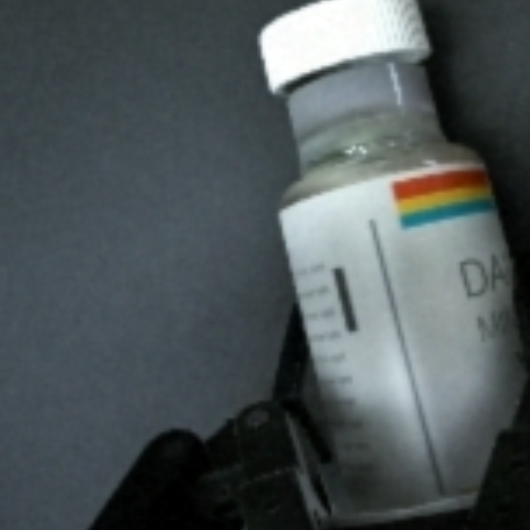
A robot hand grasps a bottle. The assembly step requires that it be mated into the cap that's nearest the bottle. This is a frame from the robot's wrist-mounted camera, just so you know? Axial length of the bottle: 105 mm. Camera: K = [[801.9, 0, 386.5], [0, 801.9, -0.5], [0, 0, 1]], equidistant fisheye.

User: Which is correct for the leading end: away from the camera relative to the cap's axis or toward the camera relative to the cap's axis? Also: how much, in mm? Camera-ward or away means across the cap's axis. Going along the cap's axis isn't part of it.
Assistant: Can't tell exactly from this view: somewhere between 6.0 mm toward and 15.0 mm away. A closer look or another angle would help.

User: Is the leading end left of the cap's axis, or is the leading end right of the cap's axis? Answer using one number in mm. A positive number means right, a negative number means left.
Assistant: 0.2

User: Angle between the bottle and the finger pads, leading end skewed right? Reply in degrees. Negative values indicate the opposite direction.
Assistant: -0.8

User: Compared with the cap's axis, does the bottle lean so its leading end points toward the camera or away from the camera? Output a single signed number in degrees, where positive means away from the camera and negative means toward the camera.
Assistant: 6.5

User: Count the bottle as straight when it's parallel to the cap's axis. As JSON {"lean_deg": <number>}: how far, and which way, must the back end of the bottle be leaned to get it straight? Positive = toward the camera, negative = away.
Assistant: {"lean_deg": -6.5}

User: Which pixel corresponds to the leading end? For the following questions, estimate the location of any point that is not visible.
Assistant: (356, 87)

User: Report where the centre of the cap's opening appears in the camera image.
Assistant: (351, 73)

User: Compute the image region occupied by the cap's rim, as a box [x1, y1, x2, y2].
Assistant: [282, 51, 420, 94]

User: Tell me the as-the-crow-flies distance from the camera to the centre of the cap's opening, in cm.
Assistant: 19.5 cm

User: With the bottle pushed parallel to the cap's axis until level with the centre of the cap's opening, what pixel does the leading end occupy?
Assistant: (353, 76)

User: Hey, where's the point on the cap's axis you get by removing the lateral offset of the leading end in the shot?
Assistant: (355, 85)

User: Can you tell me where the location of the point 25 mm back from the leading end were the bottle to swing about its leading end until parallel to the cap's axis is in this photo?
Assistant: (382, 185)
